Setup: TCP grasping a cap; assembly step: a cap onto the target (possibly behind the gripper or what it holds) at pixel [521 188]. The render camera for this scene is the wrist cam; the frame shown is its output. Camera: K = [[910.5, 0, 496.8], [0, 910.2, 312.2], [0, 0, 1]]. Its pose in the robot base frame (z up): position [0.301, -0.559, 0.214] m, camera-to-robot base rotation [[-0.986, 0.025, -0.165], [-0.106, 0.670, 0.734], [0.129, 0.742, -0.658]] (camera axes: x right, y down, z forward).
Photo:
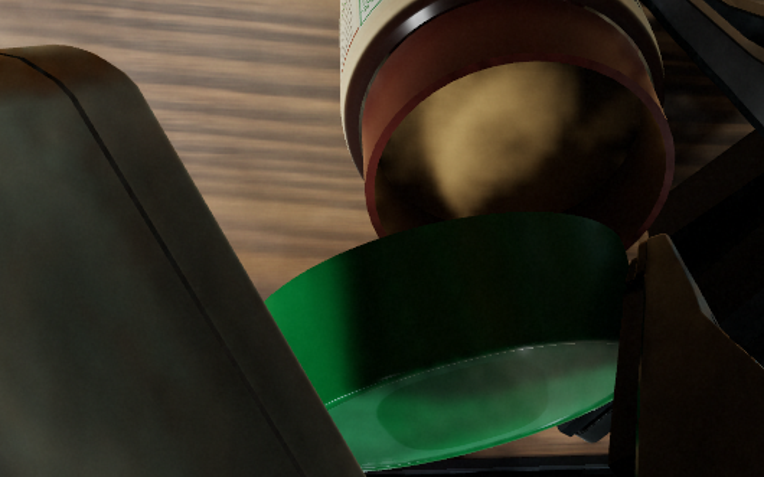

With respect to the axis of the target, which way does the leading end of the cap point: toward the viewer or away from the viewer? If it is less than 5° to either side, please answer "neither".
Toward
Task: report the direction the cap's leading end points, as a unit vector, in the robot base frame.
[0.17, -0.34, -0.92]
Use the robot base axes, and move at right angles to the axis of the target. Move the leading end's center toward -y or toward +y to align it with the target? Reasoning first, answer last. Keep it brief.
Move to the right ≈ 18.1 mm, along [-0.98, -0.22, 0.00]
Move away from the viewer ≈ -4.3 mm, along [-0.22, 0.98, 0.00]
y: 18.1 × -0.22 + -4.3 × 0.98 = -8.2 mm
Final answer: -y
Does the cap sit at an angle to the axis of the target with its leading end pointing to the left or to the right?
Left
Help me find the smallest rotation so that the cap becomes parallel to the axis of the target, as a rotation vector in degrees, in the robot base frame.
[20, 10, 0]
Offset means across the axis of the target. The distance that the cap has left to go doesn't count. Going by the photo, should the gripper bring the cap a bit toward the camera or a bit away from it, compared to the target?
A bit toward the camera, 4.3 mm.
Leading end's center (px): [441, 305]
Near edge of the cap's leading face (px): [423, 224]
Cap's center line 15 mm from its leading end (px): [461, 384]
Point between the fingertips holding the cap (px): [466, 350]
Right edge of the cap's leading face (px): [623, 257]
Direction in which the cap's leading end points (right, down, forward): [-0.25, -0.91, 0.33]
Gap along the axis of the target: 22.1 mm
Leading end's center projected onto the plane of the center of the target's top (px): [431, 221]
